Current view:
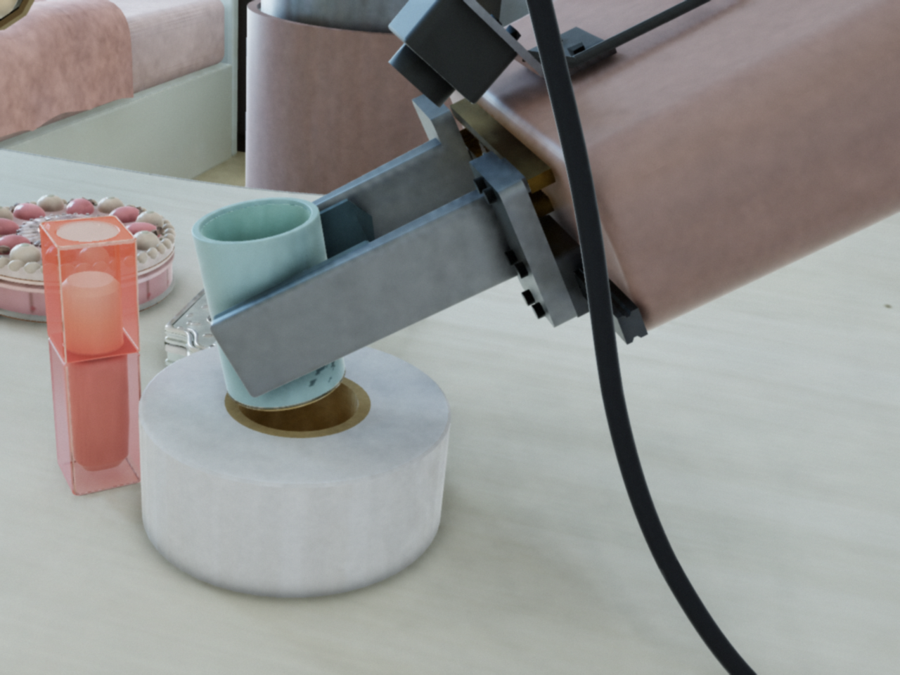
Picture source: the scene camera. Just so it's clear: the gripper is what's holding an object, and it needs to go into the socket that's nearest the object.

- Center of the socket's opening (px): (298, 400)
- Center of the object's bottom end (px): (287, 382)
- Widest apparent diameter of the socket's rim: 121 px
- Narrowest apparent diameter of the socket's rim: 58 px
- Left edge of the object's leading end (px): (227, 390)
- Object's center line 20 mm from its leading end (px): (274, 316)
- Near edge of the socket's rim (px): (297, 431)
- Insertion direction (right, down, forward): [-0.09, 0.90, 0.42]
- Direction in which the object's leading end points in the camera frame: [0.10, 0.88, 0.46]
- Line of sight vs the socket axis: 61°
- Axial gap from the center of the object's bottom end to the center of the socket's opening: 5.8 mm
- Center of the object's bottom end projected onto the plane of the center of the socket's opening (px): (286, 400)
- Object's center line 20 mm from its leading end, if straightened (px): (289, 315)
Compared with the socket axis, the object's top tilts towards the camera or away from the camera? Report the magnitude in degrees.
1° towards
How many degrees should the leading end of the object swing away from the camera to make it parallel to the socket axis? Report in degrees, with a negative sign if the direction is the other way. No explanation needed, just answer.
-1
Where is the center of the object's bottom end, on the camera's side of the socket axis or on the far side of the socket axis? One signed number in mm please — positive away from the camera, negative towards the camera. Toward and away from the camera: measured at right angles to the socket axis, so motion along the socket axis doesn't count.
0.0
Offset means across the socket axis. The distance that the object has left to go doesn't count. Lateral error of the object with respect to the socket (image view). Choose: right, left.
Left
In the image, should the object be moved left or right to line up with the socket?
Right
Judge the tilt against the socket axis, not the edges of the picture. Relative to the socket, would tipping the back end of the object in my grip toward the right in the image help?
Yes
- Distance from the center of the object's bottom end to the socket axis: 3.2 mm
